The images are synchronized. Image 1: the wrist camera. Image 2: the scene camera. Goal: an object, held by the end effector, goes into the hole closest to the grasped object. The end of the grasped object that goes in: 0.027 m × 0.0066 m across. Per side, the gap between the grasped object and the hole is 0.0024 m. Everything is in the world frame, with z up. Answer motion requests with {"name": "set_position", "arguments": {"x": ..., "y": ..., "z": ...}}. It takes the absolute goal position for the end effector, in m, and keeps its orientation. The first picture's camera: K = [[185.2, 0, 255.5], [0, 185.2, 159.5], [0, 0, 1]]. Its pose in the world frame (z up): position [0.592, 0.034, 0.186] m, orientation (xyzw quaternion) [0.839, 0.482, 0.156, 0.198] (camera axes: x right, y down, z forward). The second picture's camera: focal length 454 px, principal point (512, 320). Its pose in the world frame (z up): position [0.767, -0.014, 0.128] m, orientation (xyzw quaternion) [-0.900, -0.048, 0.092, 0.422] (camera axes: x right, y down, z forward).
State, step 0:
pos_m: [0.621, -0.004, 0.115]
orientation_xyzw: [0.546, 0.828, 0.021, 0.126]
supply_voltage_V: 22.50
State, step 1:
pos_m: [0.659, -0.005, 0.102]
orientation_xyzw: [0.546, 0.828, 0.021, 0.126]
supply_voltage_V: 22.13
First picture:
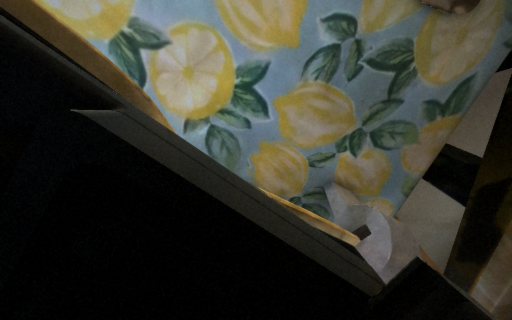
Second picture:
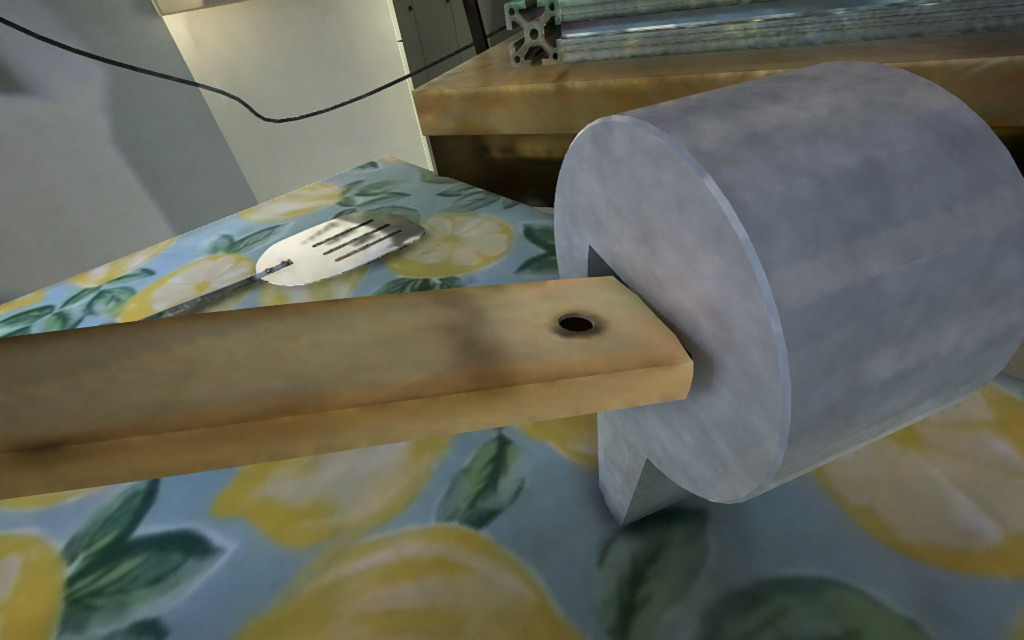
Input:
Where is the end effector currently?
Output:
[0.659, -0.005, 0.102]

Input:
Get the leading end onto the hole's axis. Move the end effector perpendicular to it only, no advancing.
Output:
{"name": "set_position", "arguments": {"x": 0.655, "y": 0.003, "z": 0.097}}

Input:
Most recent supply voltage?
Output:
22.13 V
